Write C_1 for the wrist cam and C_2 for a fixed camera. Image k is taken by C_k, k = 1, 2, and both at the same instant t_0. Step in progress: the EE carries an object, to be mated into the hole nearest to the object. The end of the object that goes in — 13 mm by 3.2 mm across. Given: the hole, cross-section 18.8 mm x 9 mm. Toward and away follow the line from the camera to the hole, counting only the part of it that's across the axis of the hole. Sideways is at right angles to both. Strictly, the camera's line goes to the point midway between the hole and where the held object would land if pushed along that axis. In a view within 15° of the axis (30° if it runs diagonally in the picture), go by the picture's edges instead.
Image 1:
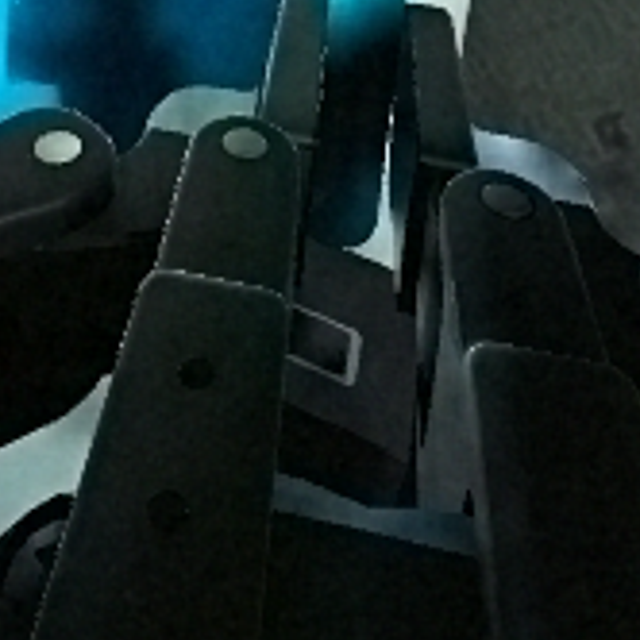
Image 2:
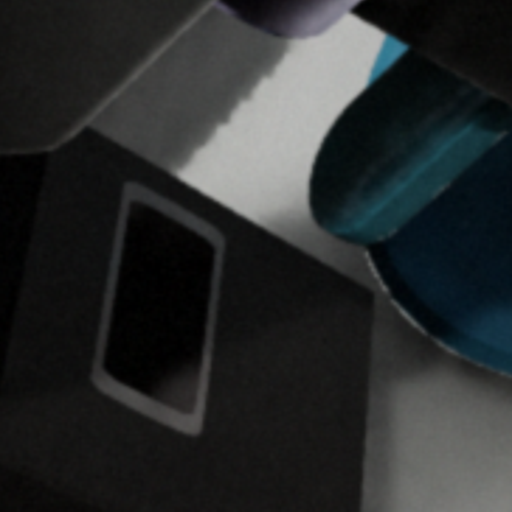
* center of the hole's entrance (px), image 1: (294, 331)
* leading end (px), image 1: (333, 242)
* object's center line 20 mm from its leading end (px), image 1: (345, 136)
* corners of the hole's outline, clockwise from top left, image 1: (248, 287), (352, 333), (345, 379), (235, 329)
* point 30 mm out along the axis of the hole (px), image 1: (341, 187)
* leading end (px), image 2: (321, 213)
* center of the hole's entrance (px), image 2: (161, 305)
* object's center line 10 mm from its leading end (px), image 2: (407, 134)
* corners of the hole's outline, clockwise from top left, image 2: (131, 195), (217, 243), (194, 420), (101, 373)
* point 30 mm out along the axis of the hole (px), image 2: (412, 123)
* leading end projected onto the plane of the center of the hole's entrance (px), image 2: (167, 323)
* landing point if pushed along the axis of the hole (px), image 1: (304, 331)
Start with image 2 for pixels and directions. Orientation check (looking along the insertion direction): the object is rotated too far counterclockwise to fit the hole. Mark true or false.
True
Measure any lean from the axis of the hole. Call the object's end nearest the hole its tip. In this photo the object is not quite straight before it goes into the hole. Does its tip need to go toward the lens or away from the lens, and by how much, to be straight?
Away from the lens, 8°
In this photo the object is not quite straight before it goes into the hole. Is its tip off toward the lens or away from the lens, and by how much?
Toward the lens, 8°
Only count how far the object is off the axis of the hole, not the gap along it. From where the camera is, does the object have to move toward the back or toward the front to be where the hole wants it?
back
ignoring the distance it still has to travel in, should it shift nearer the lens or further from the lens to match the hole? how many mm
further from the lens, 1 mm
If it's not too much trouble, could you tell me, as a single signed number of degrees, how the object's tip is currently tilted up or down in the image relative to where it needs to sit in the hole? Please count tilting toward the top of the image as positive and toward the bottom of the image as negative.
-6°
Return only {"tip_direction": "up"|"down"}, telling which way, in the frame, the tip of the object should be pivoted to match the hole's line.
{"tip_direction": "up"}
